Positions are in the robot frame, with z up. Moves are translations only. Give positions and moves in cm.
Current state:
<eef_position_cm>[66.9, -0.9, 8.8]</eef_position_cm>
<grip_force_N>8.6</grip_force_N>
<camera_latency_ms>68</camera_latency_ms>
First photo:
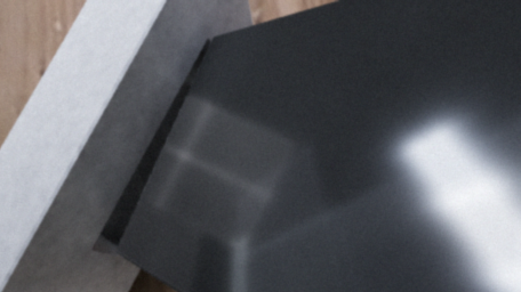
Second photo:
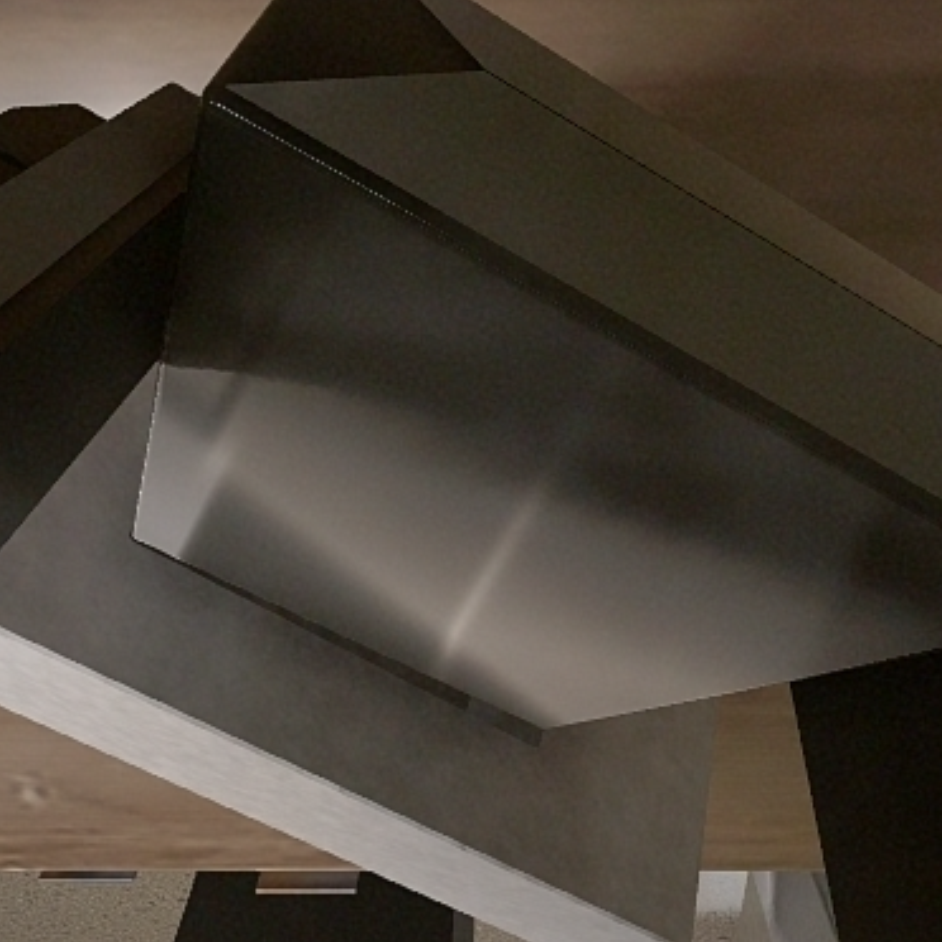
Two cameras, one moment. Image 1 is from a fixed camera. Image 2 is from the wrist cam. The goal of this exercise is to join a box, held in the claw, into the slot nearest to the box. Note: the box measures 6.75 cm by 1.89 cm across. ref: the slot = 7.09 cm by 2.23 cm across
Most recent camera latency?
68 ms
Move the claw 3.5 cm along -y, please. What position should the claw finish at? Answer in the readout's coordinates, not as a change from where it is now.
[66.9, -4.4, 8.8]
